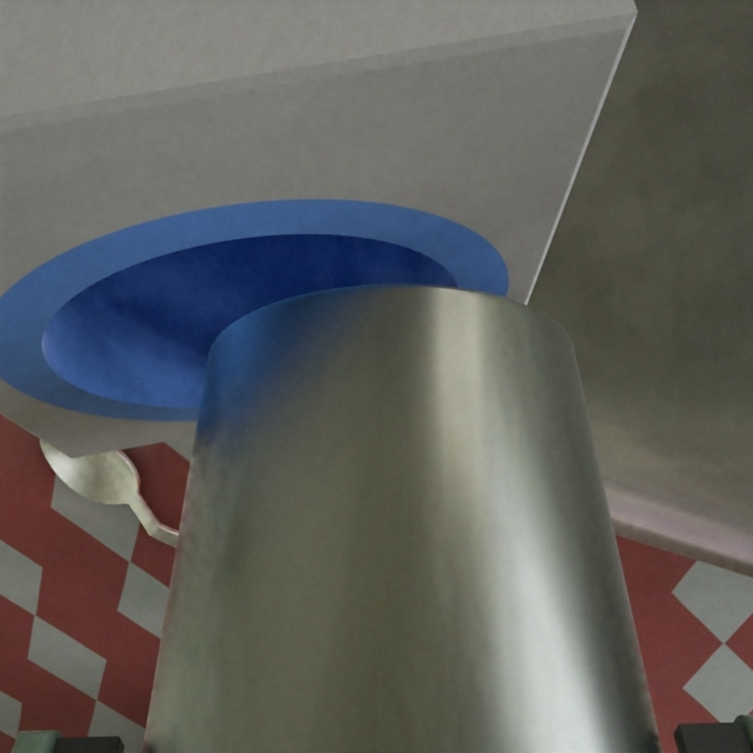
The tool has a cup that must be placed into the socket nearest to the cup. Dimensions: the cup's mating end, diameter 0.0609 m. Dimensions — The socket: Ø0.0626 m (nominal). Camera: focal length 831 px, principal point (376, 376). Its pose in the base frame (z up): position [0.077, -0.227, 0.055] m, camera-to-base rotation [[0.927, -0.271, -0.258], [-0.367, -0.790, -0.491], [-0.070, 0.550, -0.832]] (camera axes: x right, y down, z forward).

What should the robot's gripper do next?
Tilt the cup's rear end 10° right and 2° away from the camera, pivoting on its leading end. Move the cup 18.8 mm left and 1.0 mm away from the camera. Then slide it straight in.
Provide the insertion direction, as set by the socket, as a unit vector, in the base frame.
[0.00, 0.64, -0.77]
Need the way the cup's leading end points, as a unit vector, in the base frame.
[0.14, 0.56, -0.82]
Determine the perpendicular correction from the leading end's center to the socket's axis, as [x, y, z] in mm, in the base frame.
[-18.1, 4.0, 3.4]
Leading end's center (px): (390, 366)
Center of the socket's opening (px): (260, 338)
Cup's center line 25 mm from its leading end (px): (394, 532)
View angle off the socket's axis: 67°
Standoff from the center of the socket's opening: 8.6 mm
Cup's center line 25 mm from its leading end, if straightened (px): (423, 530)
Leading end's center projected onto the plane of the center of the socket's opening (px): (380, 315)
